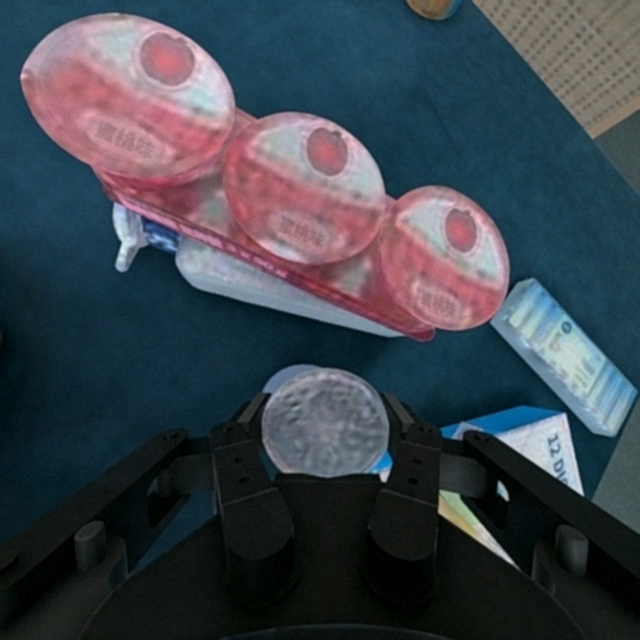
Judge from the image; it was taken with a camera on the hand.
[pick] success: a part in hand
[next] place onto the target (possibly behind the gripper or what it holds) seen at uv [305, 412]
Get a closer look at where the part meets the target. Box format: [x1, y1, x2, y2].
[150, 280, 400, 530]
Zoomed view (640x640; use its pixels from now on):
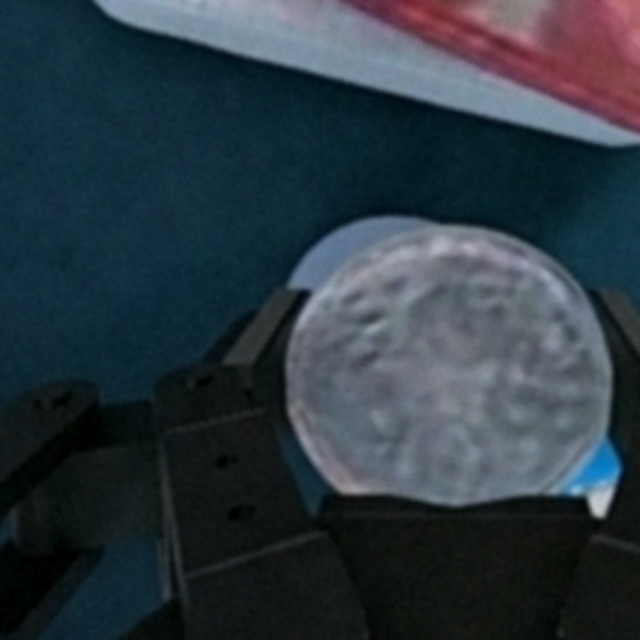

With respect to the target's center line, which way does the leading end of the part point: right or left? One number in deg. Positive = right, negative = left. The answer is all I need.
12.8

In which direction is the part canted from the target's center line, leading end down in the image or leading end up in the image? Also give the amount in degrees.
20.4° up

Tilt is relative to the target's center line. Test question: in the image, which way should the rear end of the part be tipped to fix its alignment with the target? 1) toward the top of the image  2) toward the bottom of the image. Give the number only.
1

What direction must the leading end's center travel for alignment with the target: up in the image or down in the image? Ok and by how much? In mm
0.7 mm down
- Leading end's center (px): [447, 372]
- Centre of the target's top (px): [398, 339]
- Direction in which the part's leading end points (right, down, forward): [0.00, -0.21, 0.98]
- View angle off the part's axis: 33.8°
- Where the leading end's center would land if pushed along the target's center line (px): [409, 335]
